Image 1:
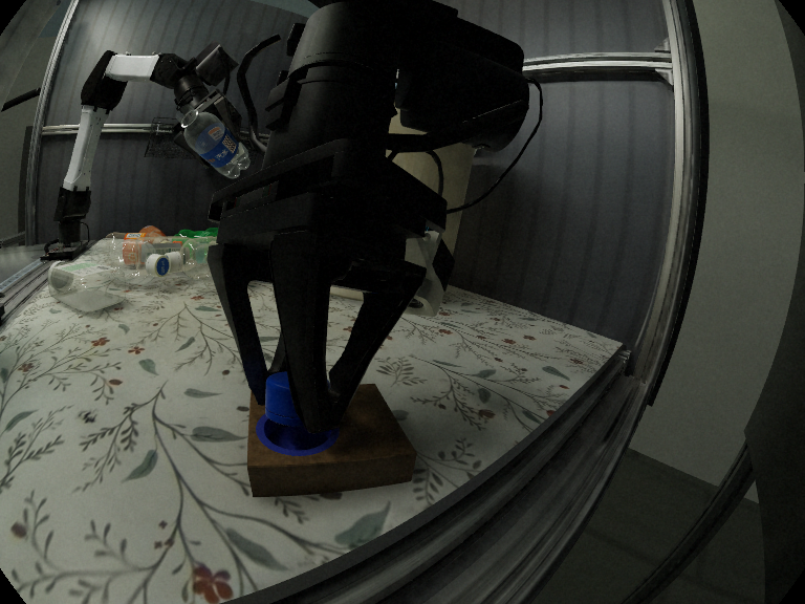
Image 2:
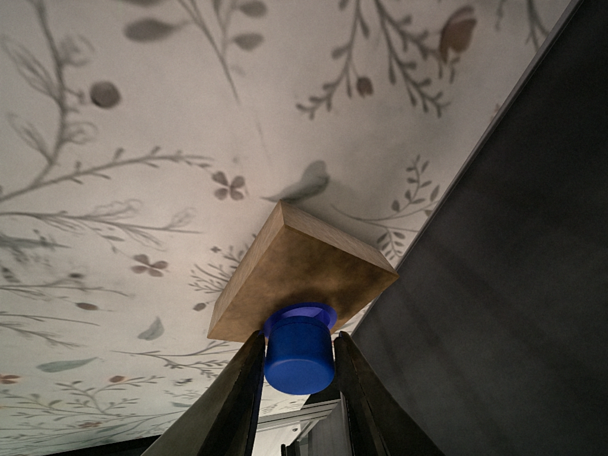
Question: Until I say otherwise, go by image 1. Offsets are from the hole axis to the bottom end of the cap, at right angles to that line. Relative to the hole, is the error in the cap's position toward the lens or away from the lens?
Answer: Away from the lens

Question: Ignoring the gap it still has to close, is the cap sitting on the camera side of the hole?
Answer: No

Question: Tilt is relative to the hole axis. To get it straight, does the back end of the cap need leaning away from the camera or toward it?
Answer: Toward the camera

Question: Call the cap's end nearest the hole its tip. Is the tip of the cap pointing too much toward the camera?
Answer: Yes

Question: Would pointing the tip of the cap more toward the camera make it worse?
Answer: Yes
